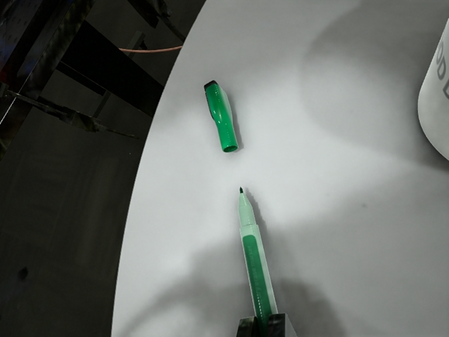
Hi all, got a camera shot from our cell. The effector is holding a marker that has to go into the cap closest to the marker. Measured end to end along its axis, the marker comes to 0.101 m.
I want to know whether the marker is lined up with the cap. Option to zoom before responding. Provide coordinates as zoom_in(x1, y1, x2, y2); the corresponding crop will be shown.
zoom_in(160, 120, 280, 240)
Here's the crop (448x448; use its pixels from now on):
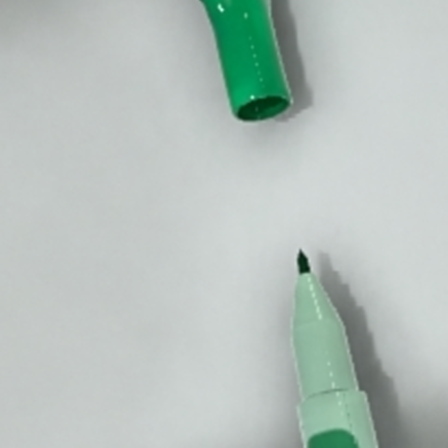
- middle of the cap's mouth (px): (262, 108)
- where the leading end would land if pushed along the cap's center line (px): (263, 110)
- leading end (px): (299, 247)

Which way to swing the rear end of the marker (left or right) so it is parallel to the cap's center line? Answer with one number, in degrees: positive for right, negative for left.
3
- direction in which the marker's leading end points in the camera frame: [-0.15, -0.86, 0.49]
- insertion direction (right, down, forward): [-0.22, -0.92, 0.33]
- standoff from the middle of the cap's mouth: 24.9 mm
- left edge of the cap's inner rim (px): (236, 115)

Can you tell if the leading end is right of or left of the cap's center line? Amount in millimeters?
0.2 mm right

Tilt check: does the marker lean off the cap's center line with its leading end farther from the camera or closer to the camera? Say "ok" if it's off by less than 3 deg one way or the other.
farther

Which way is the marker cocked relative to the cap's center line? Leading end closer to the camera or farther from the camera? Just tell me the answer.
farther
